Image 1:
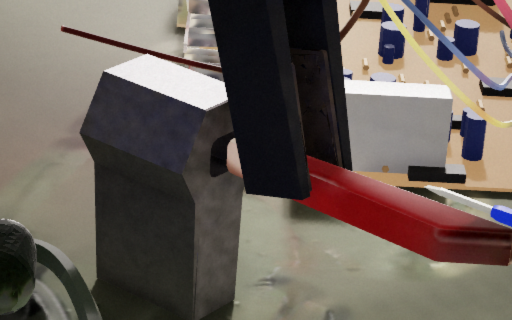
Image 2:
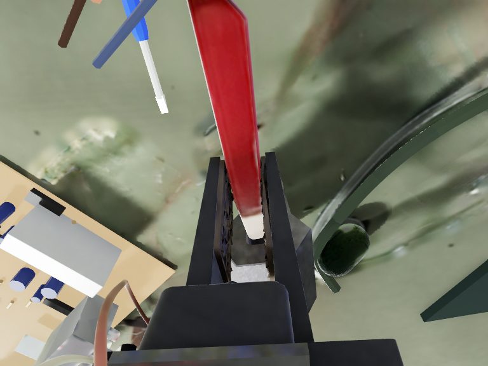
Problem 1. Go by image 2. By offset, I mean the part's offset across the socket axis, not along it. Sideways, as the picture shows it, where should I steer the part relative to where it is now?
Further right
